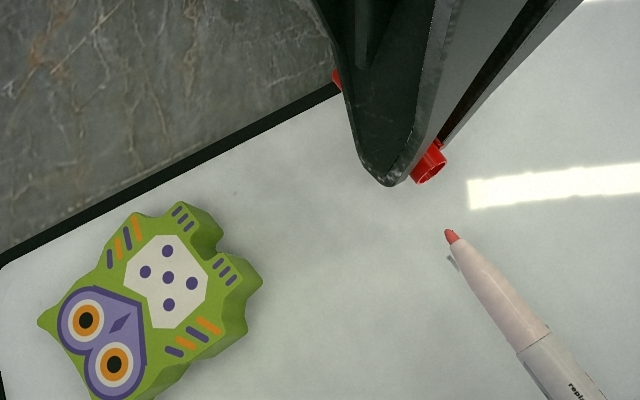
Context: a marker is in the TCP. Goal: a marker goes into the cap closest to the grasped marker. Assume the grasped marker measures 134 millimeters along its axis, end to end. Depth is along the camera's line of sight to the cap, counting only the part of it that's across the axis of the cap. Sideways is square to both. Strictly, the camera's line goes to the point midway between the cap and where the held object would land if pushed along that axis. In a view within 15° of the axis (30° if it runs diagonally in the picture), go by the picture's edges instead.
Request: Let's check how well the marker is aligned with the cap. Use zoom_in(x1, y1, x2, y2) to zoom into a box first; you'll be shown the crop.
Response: zoom_in(340, 100, 590, 350)
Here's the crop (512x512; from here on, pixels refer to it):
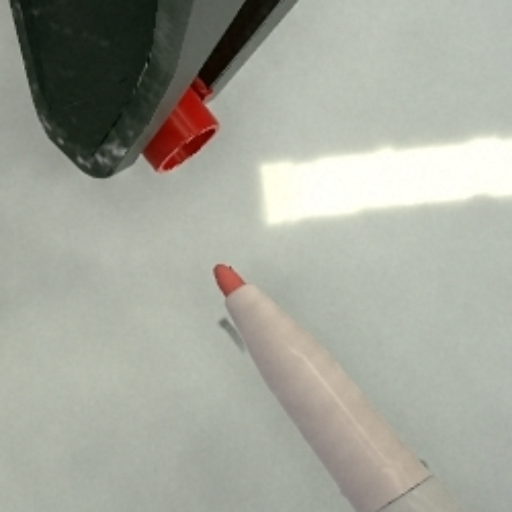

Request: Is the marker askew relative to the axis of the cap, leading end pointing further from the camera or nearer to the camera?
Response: further

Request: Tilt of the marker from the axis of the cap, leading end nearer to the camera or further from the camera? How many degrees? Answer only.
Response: further, 8.0°

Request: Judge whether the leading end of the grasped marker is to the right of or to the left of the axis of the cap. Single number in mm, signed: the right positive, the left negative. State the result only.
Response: -6.4

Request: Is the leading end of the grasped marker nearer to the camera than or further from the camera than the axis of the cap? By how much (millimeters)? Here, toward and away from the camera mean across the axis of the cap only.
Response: nearer, 7.1 mm

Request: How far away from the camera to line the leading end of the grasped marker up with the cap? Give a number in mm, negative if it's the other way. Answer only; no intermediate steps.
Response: 7.1

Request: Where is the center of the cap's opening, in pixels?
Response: (188, 149)

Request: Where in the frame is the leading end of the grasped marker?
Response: (217, 265)

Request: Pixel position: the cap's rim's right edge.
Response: (215, 128)

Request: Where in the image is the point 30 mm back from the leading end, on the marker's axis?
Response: (379, 476)

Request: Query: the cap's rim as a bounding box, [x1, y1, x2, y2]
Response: [161, 127, 215, 169]

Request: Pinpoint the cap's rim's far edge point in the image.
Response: (192, 154)

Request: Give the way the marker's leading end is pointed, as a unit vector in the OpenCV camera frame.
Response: [-0.50, -0.76, 0.42]

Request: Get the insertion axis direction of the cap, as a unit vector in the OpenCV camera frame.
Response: [-0.55, -0.78, 0.29]

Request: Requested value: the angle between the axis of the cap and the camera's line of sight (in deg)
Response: 78.4°

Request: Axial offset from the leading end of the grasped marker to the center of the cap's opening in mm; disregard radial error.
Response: 15.3 mm

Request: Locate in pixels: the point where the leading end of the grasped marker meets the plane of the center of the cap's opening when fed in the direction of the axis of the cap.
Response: (142, 170)
